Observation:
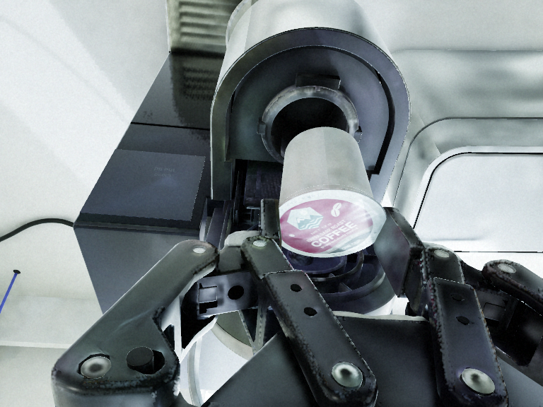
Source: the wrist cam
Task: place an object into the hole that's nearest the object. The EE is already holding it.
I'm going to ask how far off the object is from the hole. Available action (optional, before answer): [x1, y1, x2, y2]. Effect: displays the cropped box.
[180, 30, 430, 280]
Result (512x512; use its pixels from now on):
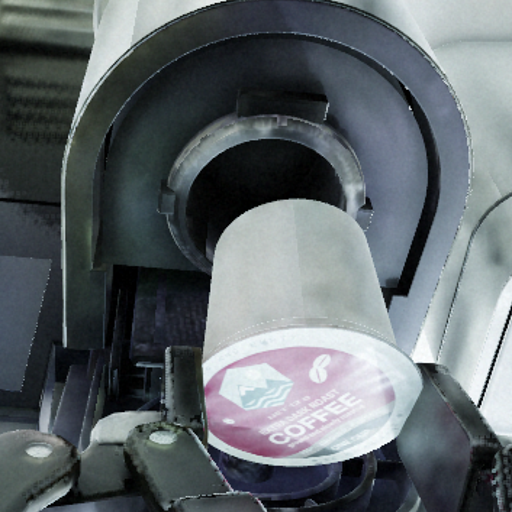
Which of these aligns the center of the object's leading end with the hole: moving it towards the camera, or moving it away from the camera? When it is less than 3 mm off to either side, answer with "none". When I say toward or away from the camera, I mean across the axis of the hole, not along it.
away
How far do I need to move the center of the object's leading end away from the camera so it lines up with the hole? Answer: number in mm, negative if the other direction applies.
9.6
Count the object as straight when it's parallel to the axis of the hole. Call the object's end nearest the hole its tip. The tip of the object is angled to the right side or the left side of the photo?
It is angled to the right side.
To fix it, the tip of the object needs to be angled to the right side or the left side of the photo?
It needs to be angled to the left side.
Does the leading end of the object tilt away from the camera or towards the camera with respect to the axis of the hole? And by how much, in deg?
towards, 9°
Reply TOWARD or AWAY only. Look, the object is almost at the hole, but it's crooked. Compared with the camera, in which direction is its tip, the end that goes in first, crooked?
TOWARD
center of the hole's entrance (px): [265, 213]
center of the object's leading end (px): [290, 256]
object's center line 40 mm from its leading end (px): [300, 387]
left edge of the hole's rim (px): [186, 225]
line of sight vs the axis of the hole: 32°
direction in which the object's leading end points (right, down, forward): [0.03, -0.78, 0.63]
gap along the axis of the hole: 36.9 mm
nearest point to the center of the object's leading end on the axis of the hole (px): [274, 290]
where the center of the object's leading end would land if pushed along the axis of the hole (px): [279, 181]
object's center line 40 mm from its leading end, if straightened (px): [306, 365]
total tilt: 10°
